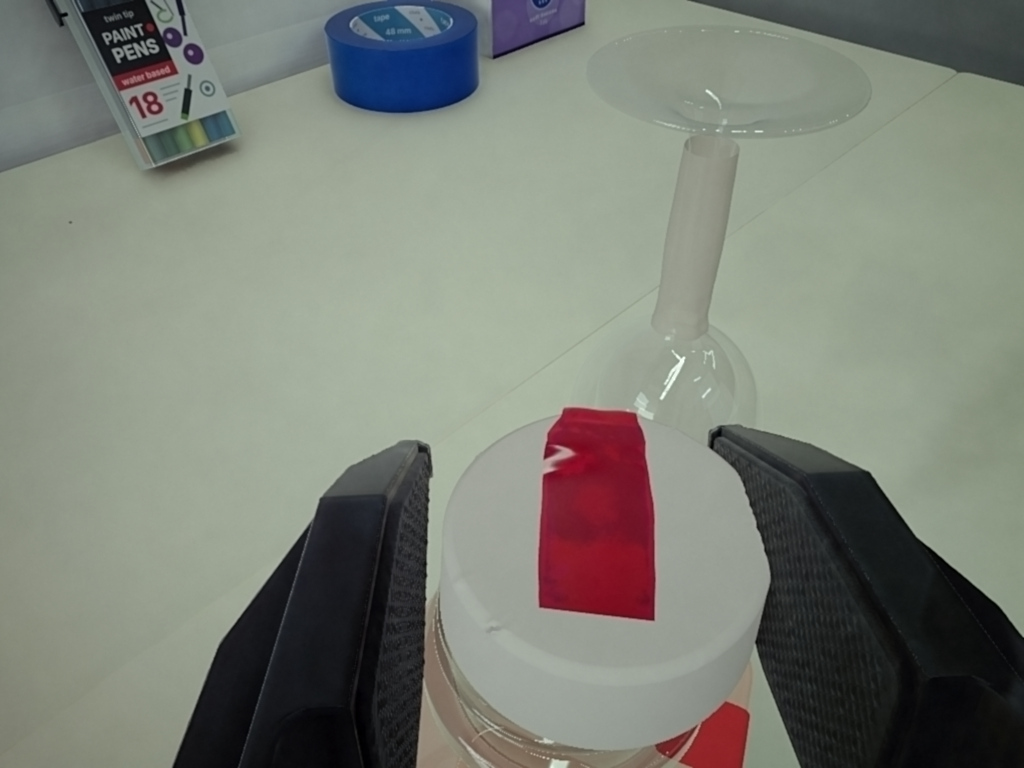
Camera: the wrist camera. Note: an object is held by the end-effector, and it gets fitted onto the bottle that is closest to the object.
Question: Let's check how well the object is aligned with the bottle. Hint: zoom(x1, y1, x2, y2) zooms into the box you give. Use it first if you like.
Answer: zoom(250, 258, 760, 768)
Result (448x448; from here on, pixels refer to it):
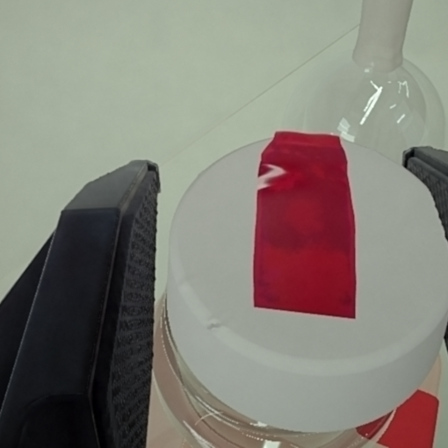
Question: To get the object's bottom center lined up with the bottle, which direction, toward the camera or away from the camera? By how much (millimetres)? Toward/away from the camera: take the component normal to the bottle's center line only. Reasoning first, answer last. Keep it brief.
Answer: Bottom at (304,291), bottle at (281,294)
Gap along the axis ≈ 1.9 mm
Pushed straight on, it lands at (303,299)
Its miss has a component of 1.0 px toward the camera
Scale that way ≈ 5.86 px/mm
Offset = 1.0 / 5.86 = 0.2 mm
=> away, 0.2 mm
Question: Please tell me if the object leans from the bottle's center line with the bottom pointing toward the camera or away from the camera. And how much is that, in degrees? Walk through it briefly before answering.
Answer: Bottom at (304,291)
10 mm back along its center line: (309,252)
If it were straight, that would be at (309,251)
The difference has a component of 0.9 px toward the camera
At about 6.03 px/mm, that's 0.9 / 6.03 = 0.1 mm
Its back end leans asin(0.1 / 10) = 1° that way, so its bottom points away from the camera
=> away, 1 degree
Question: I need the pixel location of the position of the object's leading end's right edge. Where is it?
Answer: (445,311)
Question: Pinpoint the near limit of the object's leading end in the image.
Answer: (291,431)
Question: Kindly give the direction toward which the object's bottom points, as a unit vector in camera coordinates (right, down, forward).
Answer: [0.01, 0.72, 0.69]
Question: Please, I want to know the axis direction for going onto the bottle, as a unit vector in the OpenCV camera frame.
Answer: [0.00, 0.73, 0.68]
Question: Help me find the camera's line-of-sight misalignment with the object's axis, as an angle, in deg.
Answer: 32 degrees
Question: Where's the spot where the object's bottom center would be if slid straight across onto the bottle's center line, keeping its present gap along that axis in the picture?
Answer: (282,287)
